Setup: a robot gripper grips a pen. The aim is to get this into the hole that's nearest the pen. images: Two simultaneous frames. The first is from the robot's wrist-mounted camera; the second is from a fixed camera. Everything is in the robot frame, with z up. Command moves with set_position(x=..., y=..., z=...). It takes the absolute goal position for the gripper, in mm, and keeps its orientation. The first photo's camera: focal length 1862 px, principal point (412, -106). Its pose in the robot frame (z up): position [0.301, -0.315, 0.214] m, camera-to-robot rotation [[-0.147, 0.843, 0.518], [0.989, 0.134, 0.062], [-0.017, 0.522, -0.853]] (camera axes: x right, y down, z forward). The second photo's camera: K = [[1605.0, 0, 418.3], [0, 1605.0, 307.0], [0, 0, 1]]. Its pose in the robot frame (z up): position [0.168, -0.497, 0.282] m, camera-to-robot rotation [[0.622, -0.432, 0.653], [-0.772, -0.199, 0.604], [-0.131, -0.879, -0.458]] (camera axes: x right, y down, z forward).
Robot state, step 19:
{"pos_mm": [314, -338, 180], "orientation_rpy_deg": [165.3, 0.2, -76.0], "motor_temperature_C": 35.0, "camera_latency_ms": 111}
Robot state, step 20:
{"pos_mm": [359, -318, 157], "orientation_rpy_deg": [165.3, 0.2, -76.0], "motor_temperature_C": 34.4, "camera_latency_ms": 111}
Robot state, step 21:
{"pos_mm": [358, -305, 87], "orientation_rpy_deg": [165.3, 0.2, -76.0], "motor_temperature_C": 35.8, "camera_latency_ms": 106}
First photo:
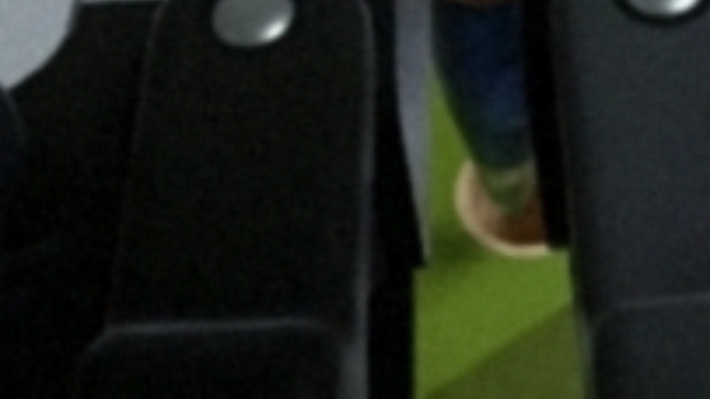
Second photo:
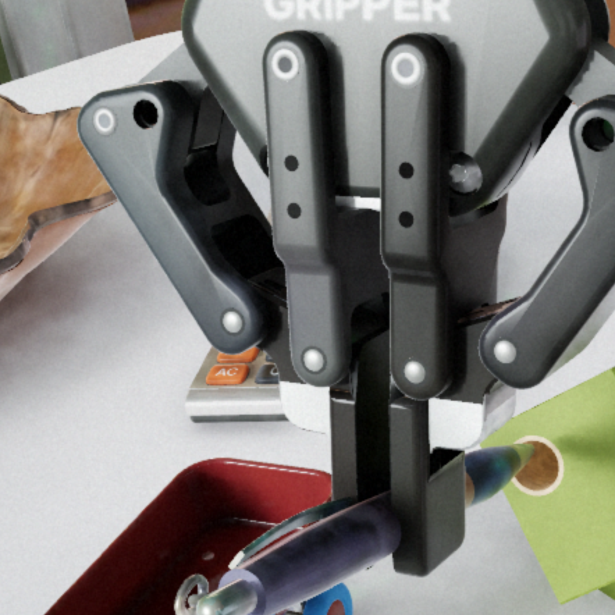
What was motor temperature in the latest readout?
35.8 C

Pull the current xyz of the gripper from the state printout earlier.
[358, -305, 87]
